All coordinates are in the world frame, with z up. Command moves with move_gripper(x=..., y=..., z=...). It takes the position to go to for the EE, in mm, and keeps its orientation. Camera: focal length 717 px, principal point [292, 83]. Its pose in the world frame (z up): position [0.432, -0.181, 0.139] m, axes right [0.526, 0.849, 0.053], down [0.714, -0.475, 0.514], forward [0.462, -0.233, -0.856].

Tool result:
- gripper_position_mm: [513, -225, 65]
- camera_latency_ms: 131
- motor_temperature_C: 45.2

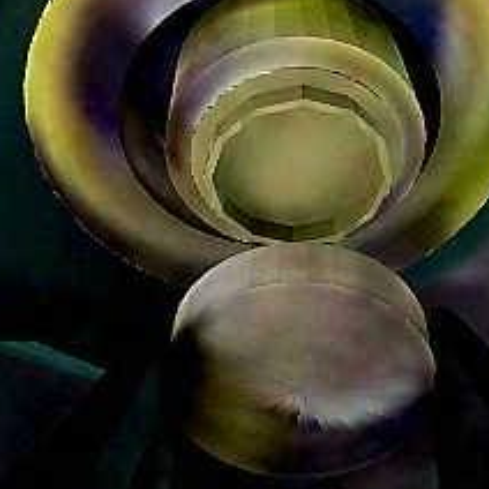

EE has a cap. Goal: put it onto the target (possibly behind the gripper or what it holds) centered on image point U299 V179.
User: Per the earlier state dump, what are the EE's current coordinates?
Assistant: [513, -225, 65]

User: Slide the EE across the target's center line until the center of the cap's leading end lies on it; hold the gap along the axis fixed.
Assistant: move_gripper(x=505, y=-218, z=65)

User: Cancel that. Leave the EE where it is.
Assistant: move_gripper(x=513, y=-225, z=65)
